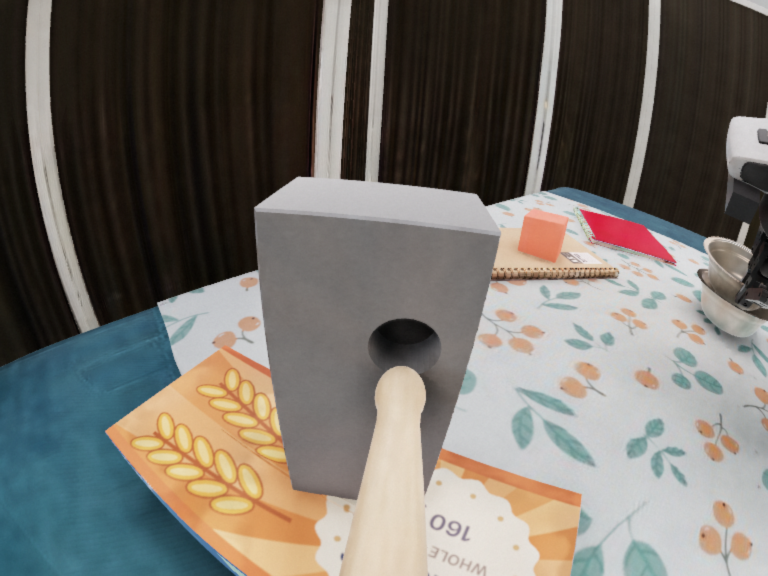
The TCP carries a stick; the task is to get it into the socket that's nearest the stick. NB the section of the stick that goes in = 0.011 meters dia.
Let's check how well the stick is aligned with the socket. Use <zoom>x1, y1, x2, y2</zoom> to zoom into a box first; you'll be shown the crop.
<zoom>230, 220, 530, 520</zoom>
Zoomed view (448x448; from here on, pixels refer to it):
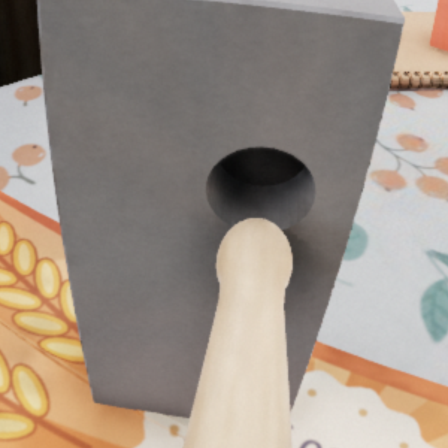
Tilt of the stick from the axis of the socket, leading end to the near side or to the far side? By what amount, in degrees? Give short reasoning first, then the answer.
If it were straight, the stick would be seen about 42° from end-on
It's seen about 49° from end-on
Its rear end leans 49 - 42 = 7° to the far side, so its leading end points to the near side
So: 7° to the near side
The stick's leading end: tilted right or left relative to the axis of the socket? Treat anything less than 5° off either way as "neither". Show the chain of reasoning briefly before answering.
Leading end at (257, 225)
20 mm back along its center line: (248, 338)
If it were straight, that would be at (250, 328)
The difference has a component of 2.1 px left
At about 7.77 px/mm, that's 2.1 / 7.77 = 0.3 mm
Its rear end leans asin(0.3 / 20) = 1° that way, so its leading end points right
So: neither
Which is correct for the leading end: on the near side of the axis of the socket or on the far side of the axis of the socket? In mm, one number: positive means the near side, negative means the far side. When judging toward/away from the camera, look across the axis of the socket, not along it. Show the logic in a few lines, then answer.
Leading end at (257, 225), socket at (260, 192)
Gap along the axis ≈ 0.9 mm
Pushed straight in, it lands at (257, 221)
Its miss has a component of 28.5 px to the far side
Scale that way ≈ 4.99 px/mm
Offset = 28.5 / 4.99 = 5.7 mm
So: -5.7
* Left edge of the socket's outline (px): (205, 189)
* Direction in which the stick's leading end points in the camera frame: [0.09, -0.59, 0.80]
